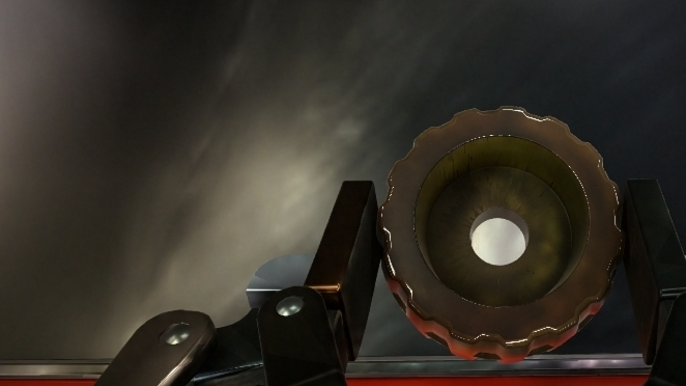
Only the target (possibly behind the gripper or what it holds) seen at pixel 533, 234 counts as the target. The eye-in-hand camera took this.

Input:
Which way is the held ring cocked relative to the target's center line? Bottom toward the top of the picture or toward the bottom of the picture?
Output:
Down
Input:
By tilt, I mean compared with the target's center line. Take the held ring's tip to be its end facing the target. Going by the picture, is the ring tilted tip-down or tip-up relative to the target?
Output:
tip-down
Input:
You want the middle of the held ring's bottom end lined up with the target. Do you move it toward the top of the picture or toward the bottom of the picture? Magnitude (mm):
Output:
Up, 4 mm
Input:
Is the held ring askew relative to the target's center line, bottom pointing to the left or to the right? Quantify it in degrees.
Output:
Left, 1°
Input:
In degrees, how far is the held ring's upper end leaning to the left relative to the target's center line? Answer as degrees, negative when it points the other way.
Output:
-1
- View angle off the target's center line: 9°
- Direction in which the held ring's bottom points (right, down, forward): [-0.02, 0.38, 0.93]
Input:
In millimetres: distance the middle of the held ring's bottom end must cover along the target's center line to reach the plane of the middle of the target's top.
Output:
Hard to tell from nearly end-on: probably 3 to 23 mm. A side view would help.
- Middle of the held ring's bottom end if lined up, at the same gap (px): (535, 230)
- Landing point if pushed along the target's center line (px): (497, 249)
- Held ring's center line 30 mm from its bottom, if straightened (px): (498, 230)
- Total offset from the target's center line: 11 mm
